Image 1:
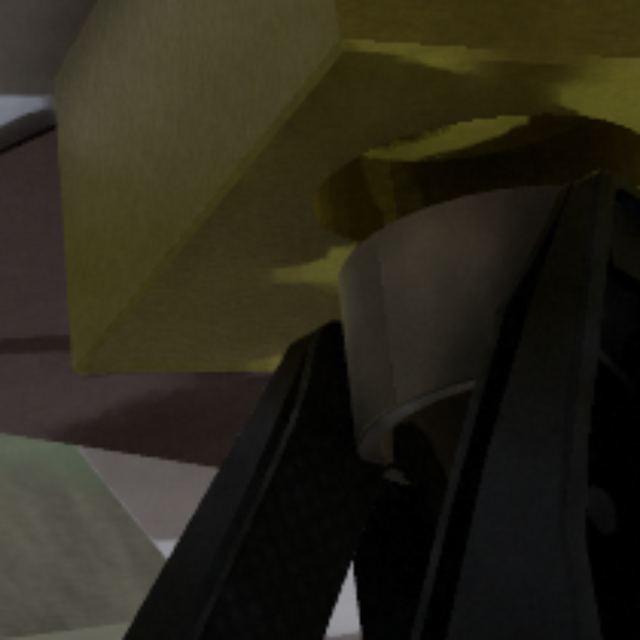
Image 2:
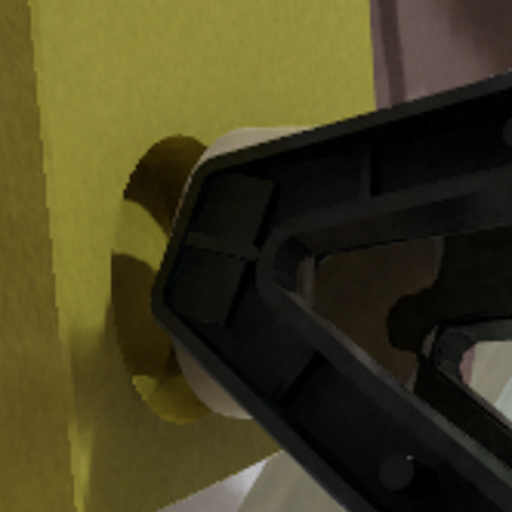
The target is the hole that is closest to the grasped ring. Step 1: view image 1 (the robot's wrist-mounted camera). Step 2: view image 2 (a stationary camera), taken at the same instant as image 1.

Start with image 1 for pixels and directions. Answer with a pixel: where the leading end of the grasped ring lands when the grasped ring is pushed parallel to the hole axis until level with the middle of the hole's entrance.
(495, 182)
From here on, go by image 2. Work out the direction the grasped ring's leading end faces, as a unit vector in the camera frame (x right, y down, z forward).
[-0.78, -0.09, 0.62]
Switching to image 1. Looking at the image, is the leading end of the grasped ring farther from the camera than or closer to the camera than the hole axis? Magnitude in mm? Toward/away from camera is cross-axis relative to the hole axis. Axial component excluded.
0.4 mm closer
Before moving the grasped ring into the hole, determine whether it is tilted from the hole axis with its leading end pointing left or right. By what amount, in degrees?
0°
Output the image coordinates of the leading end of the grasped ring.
(508, 264)
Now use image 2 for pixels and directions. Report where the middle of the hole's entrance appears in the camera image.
(184, 280)
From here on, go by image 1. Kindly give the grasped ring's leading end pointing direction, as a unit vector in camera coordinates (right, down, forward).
[-0.12, -0.86, 0.49]
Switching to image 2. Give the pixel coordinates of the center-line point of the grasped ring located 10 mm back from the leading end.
(345, 277)
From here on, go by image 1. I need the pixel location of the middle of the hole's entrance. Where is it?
(484, 186)
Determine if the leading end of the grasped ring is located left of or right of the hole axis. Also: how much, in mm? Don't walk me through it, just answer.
0.9 mm right
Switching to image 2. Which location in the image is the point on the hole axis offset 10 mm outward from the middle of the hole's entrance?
(284, 277)
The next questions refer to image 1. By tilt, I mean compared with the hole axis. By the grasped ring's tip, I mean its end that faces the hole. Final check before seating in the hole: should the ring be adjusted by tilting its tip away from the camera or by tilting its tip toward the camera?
It should be adjusted by tilting its tip 5° toward the camera.
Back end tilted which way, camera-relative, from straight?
Toward the camera.
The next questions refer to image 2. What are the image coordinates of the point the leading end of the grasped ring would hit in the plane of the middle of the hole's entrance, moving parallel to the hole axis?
(179, 274)
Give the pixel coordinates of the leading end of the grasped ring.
(244, 273)
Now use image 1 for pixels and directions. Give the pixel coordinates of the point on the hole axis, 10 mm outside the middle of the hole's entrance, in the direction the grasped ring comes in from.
(504, 311)
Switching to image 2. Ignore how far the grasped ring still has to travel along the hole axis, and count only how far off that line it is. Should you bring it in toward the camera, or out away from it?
Out away from it
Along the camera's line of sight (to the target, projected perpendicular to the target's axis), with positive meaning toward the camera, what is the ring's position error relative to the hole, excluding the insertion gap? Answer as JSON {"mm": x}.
{"mm": 0.9}
